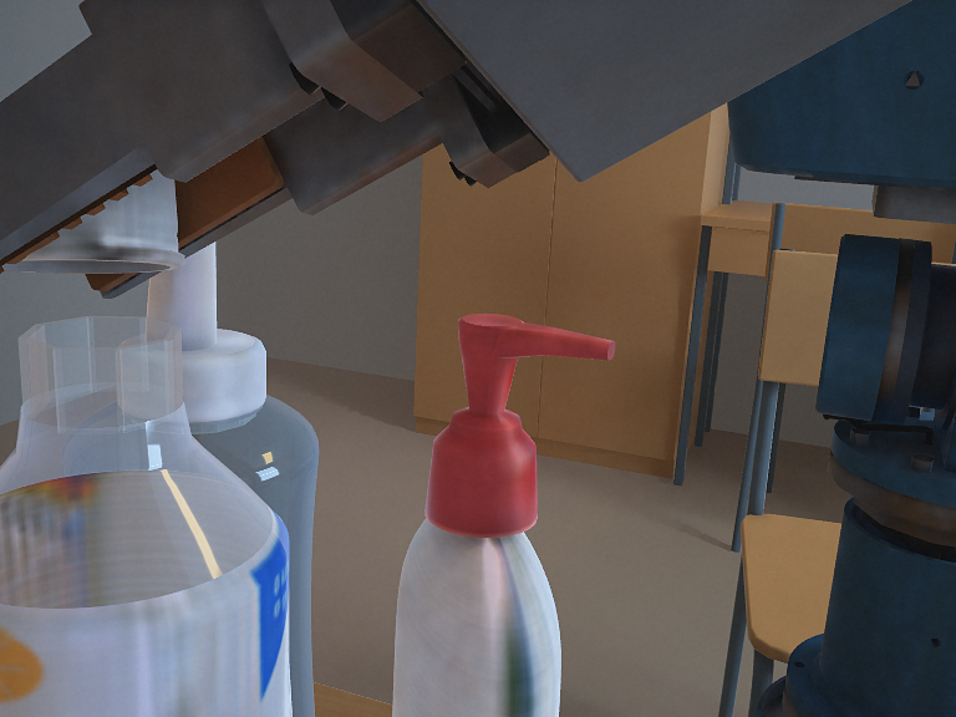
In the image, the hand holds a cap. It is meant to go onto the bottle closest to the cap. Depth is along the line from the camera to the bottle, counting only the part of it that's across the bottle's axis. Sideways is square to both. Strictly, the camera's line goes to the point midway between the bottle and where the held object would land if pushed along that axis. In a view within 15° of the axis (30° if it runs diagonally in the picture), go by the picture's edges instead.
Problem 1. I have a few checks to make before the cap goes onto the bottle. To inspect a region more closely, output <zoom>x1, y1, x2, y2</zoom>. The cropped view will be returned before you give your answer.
<zoom>0, 160, 320, 480</zoom>
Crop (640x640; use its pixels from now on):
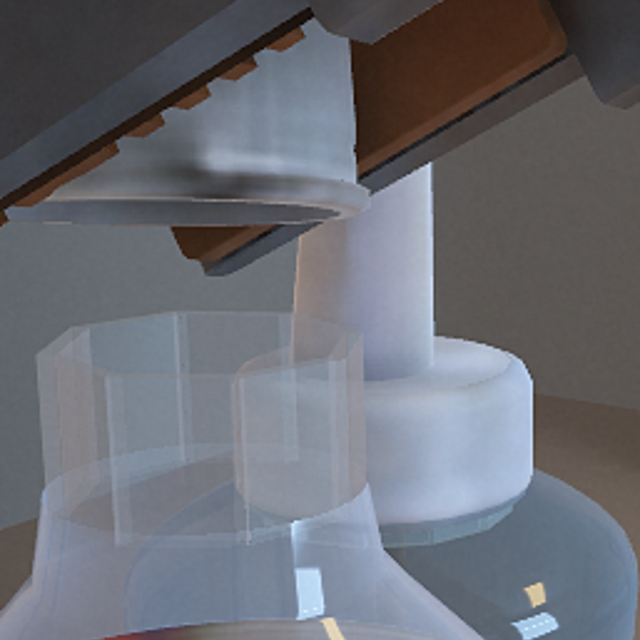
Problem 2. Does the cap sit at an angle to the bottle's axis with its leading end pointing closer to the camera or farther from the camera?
closer
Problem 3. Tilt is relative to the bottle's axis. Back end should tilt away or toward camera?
toward
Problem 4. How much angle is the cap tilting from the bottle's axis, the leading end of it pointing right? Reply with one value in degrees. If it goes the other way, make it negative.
-1.1
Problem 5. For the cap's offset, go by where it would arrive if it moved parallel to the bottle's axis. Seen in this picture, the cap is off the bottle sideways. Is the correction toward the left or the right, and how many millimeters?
Toward the right, 2.6 mm
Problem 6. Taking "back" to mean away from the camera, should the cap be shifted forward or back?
back
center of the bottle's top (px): [206, 342]
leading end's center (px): [163, 213]
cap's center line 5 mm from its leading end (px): [161, 148]
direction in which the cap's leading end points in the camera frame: [0.02, 1.00, 0.02]
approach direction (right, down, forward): [-0.05, 0.97, 0.25]
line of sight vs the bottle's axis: 76.7 deg
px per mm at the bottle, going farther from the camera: 2.9
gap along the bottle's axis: 11.1 mm
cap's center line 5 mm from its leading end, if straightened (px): [159, 148]
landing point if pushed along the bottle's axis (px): [170, 353]
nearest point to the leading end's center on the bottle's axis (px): [199, 205]
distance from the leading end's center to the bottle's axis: 4.2 mm
